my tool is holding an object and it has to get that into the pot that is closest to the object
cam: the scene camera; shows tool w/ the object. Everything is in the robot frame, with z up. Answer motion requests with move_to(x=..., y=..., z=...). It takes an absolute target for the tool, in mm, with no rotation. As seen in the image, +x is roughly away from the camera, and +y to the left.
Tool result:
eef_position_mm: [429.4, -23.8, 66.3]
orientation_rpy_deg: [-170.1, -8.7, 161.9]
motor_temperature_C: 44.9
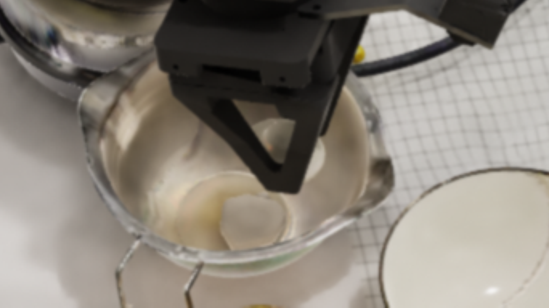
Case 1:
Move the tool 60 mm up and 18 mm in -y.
move_to(x=429.4, y=-41.8, z=126.3)

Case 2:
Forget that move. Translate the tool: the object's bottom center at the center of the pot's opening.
move_to(x=440.8, y=-4.0, z=62.4)
